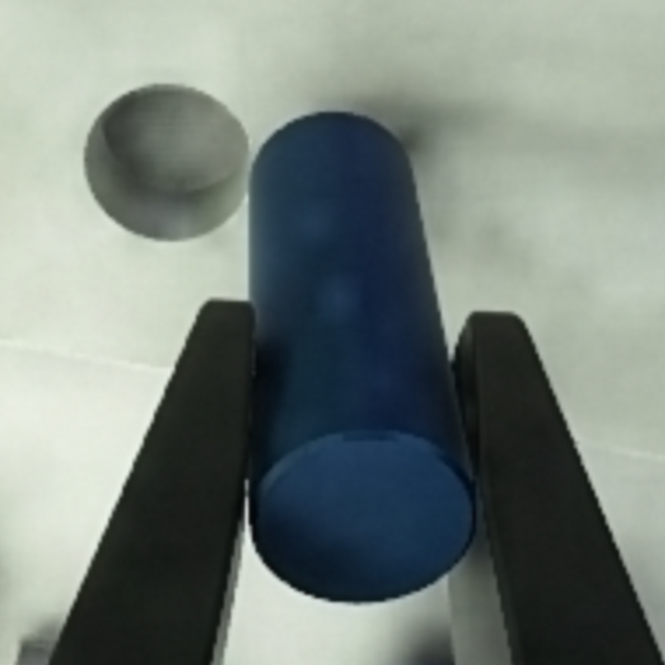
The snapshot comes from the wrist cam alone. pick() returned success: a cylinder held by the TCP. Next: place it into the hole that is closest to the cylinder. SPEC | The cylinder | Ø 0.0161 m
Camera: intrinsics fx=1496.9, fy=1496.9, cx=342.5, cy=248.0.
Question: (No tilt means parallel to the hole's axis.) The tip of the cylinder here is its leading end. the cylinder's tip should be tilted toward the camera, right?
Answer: no
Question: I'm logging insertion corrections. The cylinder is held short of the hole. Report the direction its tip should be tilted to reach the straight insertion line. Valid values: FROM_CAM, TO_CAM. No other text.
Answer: FROM_CAM
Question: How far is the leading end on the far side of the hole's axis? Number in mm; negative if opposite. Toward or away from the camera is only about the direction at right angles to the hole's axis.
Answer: -1.6
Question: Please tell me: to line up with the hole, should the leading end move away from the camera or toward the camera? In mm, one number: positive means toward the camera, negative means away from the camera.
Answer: -1.6
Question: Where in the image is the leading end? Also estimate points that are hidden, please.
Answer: x=331, y=183
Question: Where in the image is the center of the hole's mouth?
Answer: x=169, y=164
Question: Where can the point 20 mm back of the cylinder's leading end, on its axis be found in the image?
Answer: x=342, y=295
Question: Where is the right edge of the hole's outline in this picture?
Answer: x=252, y=170
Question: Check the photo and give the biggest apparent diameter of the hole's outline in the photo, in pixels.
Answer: 169
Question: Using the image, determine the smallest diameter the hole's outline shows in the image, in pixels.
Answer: 154
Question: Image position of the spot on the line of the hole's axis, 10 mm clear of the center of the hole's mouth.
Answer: x=161, y=202
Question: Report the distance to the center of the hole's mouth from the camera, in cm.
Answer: 15.2 cm
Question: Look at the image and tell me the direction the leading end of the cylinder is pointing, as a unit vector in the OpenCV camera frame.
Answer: [-0.05, -0.52, 0.85]
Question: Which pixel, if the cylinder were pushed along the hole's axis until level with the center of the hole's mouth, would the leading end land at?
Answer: x=329, y=161
